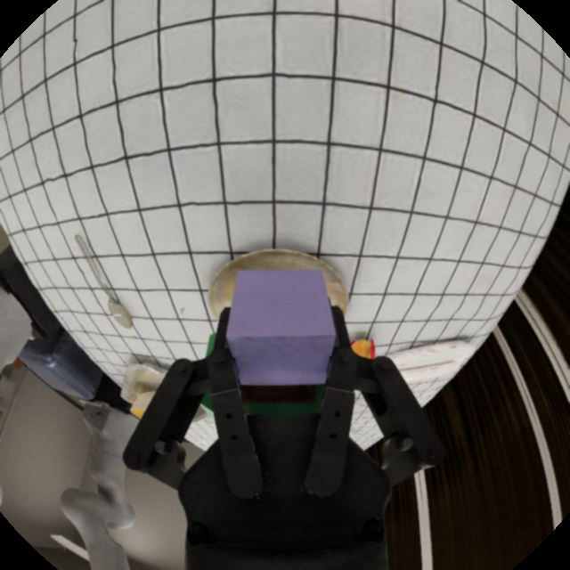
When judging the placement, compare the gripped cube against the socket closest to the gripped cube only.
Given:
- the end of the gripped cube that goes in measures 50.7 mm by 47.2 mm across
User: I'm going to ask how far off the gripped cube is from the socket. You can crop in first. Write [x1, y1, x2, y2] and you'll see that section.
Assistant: [190, 280, 380, 470]
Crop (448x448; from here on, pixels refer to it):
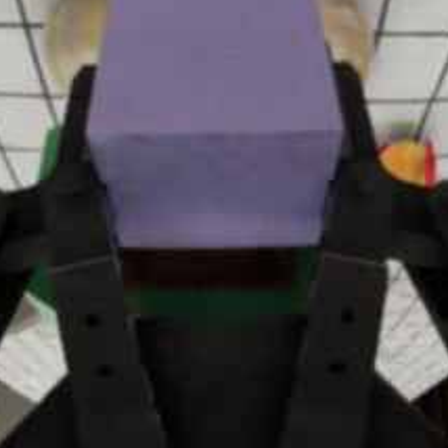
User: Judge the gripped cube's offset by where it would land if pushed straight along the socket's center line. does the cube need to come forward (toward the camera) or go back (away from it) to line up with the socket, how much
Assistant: forward, 1.8 mm
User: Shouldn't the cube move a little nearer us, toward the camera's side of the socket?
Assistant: Yes
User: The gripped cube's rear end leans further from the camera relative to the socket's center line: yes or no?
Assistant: yes
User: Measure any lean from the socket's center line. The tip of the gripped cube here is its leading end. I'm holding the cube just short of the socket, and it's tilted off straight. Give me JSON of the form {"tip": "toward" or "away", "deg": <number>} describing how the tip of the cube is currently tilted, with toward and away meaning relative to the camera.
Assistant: {"tip": "toward", "deg": 1.6}
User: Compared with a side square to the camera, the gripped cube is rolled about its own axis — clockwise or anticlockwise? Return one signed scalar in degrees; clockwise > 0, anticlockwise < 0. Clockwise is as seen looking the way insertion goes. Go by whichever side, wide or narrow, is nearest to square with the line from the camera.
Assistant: -0.7
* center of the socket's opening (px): [191, 206]
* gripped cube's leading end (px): [218, 174]
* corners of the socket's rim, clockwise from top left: [109, 137], [275, 136], [288, 282], [92, 281]
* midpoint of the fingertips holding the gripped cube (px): [216, 79]
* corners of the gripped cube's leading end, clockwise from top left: [133, 109], [301, 107], [320, 246], [119, 249]
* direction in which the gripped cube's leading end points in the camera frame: [-0.01, 0.76, 0.65]
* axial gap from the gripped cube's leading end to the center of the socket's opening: 14.3 mm
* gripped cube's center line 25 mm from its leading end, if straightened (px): [218, 119]
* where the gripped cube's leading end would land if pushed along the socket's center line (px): [218, 199]
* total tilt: 1.6°
